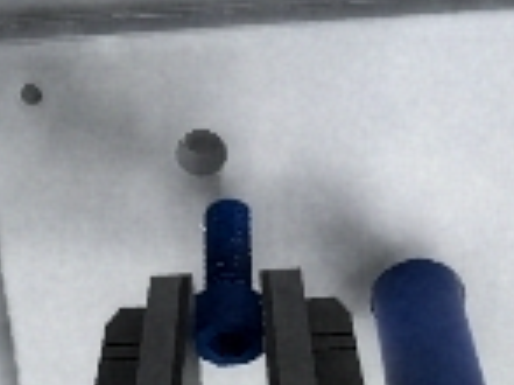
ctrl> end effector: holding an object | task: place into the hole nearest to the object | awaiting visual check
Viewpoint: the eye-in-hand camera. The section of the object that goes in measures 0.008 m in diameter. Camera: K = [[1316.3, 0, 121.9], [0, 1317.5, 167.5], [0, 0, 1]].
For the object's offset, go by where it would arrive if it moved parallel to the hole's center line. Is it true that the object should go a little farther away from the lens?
No
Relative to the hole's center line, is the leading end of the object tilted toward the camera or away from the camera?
toward
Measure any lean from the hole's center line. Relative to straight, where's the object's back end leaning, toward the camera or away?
It's leaning away from the camera.
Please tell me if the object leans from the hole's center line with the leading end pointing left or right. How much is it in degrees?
left, 3°
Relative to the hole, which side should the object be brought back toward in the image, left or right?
Left
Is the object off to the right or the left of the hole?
It's off to the right.
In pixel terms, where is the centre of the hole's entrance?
(200, 153)
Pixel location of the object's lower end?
(227, 212)
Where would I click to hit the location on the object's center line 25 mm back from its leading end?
(229, 328)
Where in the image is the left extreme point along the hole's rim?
(175, 152)
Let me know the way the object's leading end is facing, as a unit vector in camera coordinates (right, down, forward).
[0.04, -0.74, 0.67]
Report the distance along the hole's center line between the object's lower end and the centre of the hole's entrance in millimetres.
5.8 mm
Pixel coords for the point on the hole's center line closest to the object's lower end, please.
(199, 168)
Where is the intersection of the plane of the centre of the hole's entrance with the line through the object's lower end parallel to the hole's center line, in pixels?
(227, 197)
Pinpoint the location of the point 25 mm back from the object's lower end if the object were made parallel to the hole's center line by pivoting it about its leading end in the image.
(224, 286)
